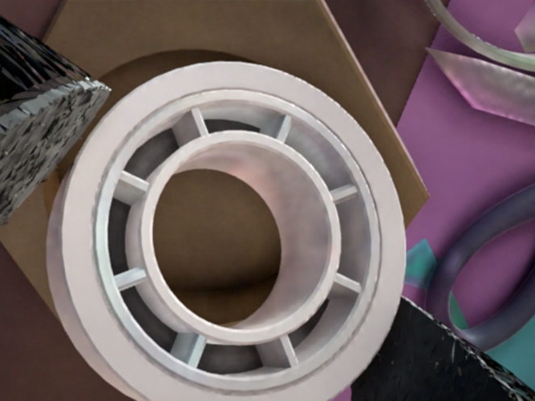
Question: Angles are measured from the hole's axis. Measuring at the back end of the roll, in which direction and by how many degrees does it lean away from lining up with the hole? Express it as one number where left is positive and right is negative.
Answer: -14°

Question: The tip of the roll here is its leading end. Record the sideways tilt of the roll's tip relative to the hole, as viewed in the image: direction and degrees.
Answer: Left, 14°

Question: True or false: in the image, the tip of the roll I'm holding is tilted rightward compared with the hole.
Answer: False

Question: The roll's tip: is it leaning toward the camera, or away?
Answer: away

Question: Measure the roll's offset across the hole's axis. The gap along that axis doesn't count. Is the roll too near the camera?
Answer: Yes

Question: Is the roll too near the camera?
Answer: Yes

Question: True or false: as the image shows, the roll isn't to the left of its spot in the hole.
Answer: True

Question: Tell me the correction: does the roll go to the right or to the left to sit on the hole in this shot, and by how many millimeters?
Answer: To the left, 3 millimeters
